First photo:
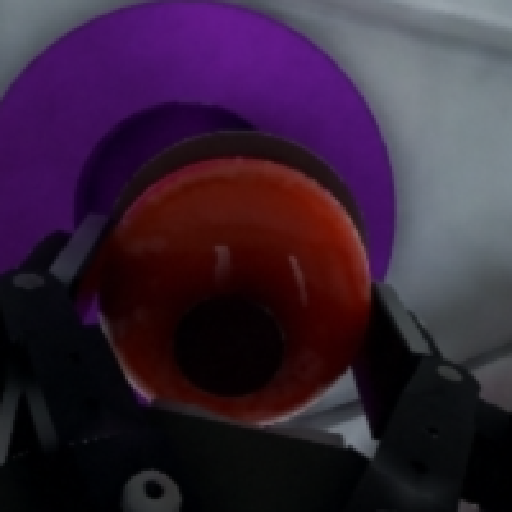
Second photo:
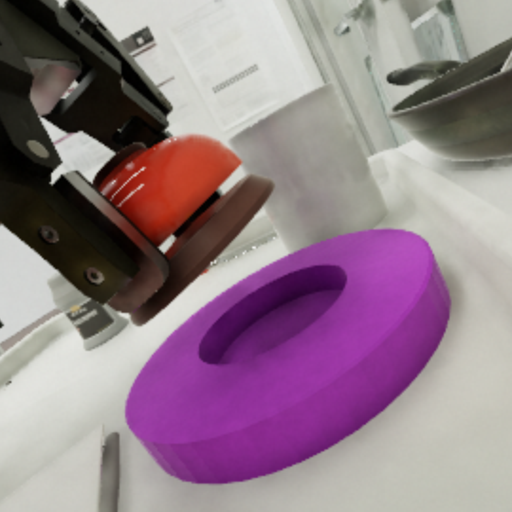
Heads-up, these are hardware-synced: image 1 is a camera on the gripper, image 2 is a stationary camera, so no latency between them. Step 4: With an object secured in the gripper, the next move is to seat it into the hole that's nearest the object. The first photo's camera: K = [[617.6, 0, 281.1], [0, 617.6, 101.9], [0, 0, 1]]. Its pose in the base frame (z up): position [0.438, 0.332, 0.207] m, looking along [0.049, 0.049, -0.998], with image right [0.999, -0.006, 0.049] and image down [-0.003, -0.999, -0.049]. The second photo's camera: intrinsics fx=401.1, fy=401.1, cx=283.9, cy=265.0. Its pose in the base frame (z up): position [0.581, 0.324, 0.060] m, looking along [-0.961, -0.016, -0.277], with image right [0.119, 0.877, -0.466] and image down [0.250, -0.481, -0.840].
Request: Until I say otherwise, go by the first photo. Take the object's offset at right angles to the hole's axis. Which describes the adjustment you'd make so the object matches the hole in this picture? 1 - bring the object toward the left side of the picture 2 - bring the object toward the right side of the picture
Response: 1

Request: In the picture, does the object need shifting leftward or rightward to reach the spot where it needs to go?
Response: It needs shifting leftward.

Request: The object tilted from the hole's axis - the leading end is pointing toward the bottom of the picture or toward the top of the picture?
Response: Up

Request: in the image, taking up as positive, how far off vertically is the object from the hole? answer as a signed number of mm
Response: -7.6 mm

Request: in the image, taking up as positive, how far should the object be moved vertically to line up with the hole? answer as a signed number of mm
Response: +7.6 mm

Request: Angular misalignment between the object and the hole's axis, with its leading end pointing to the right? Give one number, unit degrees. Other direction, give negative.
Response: 1
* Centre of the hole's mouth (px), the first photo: (184, 210)
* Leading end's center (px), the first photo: (238, 255)
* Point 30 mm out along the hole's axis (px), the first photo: (172, 223)
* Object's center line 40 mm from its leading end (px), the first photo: (231, 344)
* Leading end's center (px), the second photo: (208, 253)
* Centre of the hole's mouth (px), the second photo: (270, 309)
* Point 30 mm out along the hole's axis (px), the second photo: (236, 251)
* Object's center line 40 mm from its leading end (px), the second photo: (123, 174)
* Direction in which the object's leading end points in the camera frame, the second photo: [0.69, 0.68, 0.25]
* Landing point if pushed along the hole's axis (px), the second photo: (257, 335)
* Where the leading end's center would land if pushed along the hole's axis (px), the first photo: (240, 232)
